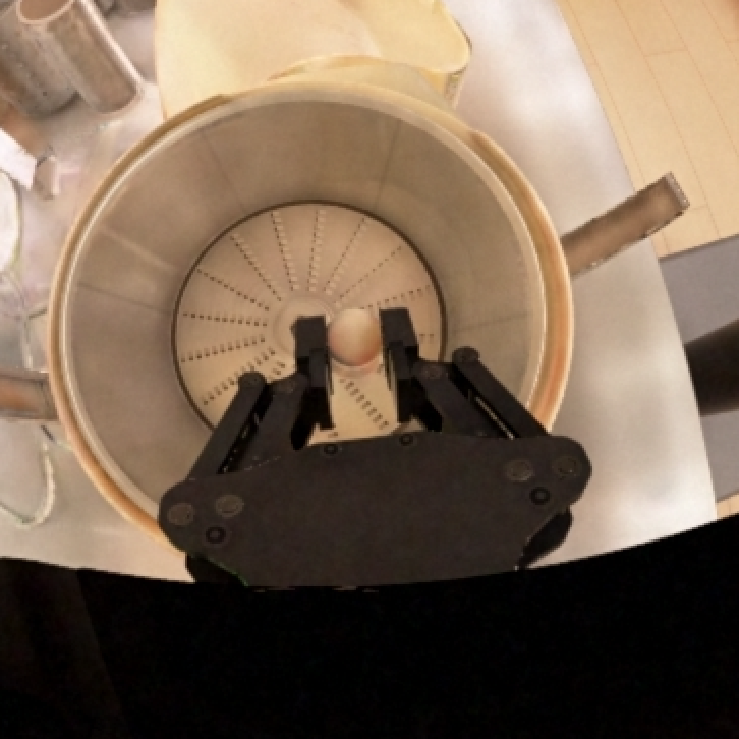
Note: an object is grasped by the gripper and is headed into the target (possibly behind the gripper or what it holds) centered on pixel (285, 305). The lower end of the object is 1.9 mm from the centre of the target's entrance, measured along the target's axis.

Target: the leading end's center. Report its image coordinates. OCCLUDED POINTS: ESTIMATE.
(351, 348)
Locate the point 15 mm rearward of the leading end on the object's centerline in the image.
(353, 342)
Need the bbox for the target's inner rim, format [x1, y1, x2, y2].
[62, 93, 539, 556]
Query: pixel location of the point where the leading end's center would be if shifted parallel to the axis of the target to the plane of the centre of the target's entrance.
(351, 348)
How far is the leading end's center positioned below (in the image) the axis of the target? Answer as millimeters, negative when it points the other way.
+16.3
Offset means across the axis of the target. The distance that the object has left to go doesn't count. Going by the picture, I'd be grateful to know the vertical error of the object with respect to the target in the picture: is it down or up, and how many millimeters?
Down, 16.3 mm
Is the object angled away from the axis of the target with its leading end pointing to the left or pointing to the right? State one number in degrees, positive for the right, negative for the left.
-6.5
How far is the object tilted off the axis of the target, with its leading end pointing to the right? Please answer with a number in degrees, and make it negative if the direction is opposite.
-6.5
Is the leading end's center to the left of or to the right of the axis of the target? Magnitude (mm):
22.8 mm right
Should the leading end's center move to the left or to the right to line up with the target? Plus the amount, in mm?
22.8 mm left
